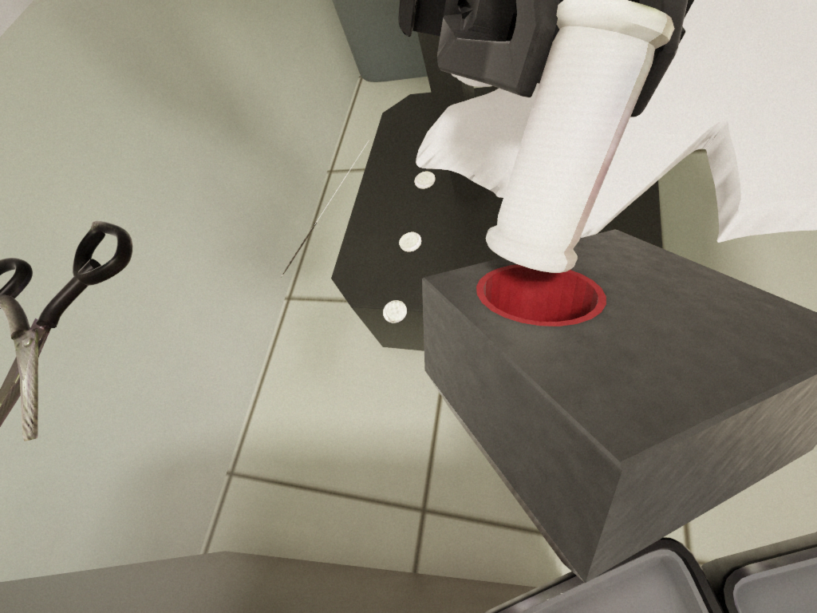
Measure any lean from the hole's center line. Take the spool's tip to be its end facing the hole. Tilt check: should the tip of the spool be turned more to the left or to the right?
right
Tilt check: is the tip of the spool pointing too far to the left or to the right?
left
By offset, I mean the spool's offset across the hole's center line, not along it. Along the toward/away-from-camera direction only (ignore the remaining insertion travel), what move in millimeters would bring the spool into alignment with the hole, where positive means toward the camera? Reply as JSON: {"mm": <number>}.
{"mm": 0.8}
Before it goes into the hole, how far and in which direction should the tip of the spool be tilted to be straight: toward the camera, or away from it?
8° away from the camera
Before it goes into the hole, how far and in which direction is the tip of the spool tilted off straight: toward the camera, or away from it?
8° toward the camera
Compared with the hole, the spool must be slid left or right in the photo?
Right
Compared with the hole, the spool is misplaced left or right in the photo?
Left
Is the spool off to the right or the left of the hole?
It's off to the left.
